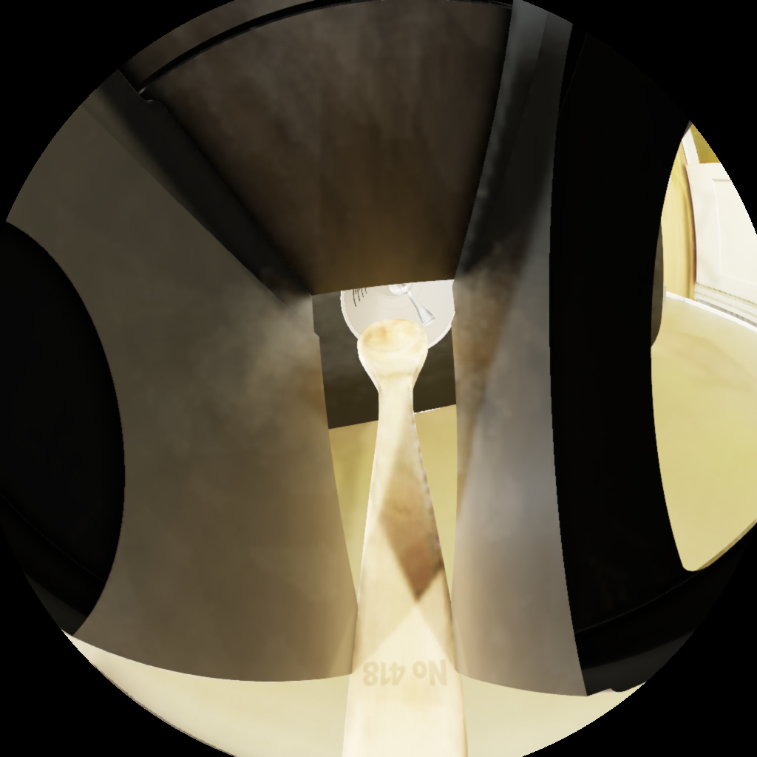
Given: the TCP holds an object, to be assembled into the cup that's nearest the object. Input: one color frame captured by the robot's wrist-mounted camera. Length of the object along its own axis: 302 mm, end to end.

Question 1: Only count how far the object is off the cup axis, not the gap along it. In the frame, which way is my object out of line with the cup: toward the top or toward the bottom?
bottom
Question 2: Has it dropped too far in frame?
Yes
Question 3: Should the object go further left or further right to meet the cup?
right
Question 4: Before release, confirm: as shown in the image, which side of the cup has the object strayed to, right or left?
Left
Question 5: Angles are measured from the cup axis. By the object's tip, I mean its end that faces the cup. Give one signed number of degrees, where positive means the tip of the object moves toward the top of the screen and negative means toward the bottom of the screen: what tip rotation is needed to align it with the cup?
-2
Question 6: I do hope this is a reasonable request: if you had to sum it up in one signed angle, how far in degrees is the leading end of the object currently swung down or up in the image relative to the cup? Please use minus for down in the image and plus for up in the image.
+2°
